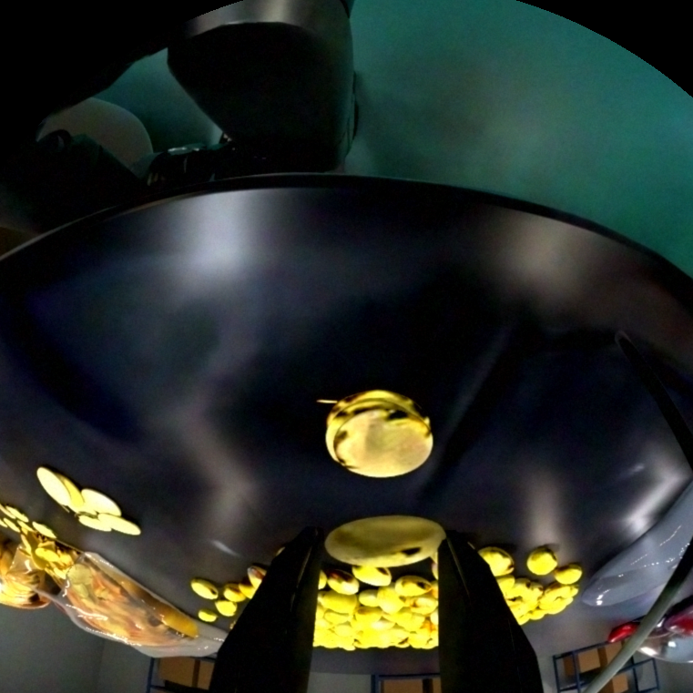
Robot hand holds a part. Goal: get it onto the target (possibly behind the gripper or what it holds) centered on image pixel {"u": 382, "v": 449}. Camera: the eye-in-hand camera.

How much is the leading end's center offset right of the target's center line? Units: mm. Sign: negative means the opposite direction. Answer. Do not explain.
0

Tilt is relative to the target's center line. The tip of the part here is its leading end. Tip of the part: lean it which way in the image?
Right

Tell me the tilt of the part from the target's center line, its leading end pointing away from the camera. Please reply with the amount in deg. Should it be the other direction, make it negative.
-4

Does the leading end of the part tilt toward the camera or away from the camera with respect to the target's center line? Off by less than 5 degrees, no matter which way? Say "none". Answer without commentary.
none
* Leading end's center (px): [385, 538]
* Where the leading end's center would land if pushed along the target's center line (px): [383, 448]
